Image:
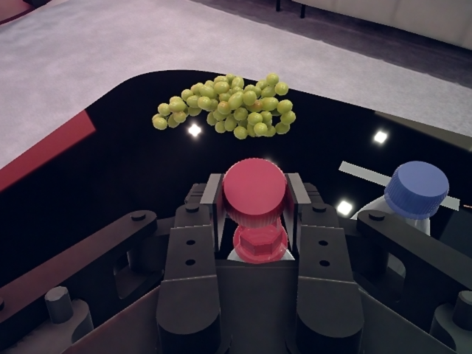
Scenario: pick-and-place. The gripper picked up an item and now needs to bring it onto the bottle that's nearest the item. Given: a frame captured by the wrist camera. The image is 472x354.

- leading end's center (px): (254, 198)
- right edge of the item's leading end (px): (285, 197)
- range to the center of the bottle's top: 17.5 cm
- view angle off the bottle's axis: 31°
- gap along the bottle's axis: 2.5 cm
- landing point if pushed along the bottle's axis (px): (255, 224)
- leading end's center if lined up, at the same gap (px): (259, 198)
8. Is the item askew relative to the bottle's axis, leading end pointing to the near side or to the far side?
far side
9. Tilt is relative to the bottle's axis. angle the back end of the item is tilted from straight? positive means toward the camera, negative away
+15°
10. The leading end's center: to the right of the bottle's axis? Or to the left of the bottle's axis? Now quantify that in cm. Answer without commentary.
0.2 cm left
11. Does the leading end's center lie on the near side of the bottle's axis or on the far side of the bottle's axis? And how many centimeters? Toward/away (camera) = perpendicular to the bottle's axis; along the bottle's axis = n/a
0.1 cm to the far side
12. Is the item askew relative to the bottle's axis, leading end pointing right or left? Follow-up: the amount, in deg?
1° left
